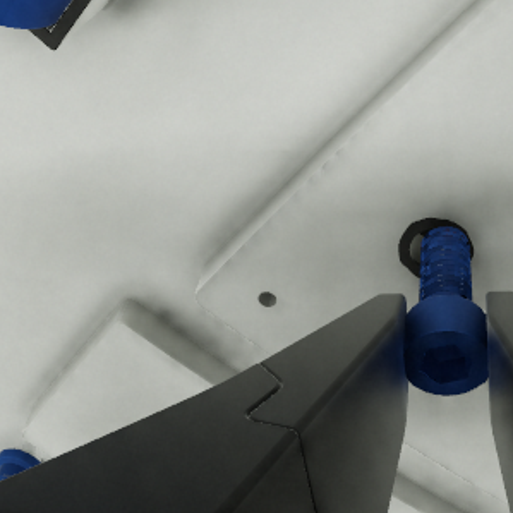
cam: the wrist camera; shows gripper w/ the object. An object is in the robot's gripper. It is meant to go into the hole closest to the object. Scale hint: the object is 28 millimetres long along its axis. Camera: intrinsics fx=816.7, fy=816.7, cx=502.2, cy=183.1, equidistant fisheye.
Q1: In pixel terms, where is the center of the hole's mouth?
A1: (435, 250)
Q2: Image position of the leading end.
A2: (445, 246)
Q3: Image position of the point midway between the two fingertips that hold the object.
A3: (454, 313)
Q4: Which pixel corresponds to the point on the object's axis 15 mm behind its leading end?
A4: (445, 304)
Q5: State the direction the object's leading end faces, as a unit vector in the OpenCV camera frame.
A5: [-0.06, -0.52, 0.85]
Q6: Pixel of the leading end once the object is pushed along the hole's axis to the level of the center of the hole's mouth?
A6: (445, 239)
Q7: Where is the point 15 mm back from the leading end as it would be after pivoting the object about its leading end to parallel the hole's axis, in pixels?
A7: (446, 302)
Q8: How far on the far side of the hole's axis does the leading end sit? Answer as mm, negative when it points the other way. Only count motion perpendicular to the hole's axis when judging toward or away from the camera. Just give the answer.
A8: -2.1
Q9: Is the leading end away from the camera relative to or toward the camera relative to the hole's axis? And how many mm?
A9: toward, 2.1 mm
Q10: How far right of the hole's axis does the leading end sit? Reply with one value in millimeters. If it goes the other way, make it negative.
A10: 1.6
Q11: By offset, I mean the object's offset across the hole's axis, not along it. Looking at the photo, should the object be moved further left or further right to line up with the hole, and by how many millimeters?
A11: Further left, 1.6 mm
